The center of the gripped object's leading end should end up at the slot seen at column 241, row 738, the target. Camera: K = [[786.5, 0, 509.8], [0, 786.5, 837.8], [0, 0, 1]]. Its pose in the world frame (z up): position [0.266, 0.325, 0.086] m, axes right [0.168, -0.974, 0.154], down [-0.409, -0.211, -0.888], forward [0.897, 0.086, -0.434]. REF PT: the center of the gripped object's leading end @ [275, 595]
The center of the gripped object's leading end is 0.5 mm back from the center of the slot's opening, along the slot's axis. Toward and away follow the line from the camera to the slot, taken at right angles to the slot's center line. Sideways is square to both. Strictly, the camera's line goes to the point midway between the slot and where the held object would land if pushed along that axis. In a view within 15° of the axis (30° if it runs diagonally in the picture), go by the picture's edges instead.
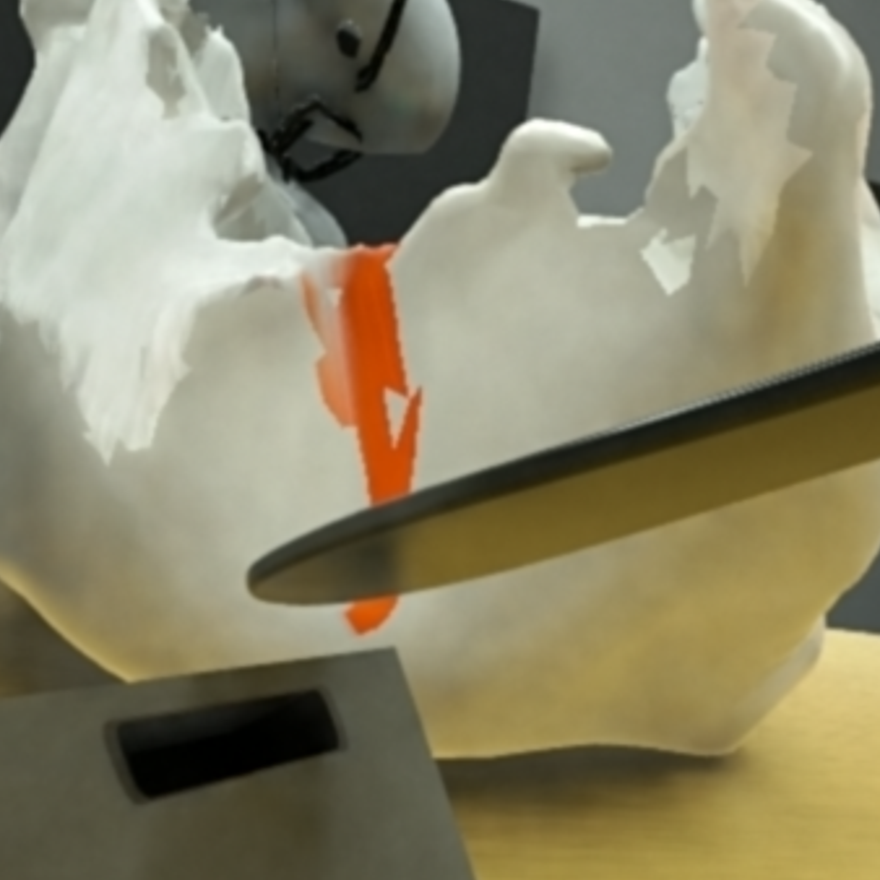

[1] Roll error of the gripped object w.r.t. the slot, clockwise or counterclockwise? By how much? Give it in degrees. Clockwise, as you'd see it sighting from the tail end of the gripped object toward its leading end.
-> clockwise, 9°

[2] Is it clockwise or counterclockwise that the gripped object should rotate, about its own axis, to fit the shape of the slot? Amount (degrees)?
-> counterclockwise, 9°

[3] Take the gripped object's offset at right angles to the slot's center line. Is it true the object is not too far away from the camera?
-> No

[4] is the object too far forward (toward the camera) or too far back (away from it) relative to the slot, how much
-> too far back, 13.8 mm

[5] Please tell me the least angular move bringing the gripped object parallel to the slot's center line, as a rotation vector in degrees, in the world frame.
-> [-10, 5, 1]

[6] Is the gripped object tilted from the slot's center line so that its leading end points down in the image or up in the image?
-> up

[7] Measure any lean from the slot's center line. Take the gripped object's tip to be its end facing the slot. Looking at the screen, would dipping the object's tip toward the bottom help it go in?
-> Yes

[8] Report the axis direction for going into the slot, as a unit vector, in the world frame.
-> [0.37, 0.75, -0.56]

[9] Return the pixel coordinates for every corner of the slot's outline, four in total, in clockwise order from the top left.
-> [111, 724], [321, 687], [343, 748], [141, 801]

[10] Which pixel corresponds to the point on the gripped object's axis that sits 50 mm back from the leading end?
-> [713, 458]

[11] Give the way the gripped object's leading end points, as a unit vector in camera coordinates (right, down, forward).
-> [-0.78, 0.00, 0.62]

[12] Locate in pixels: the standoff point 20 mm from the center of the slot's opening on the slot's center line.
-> [368, 674]

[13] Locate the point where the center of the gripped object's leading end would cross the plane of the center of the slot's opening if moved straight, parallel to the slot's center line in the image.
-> [272, 597]
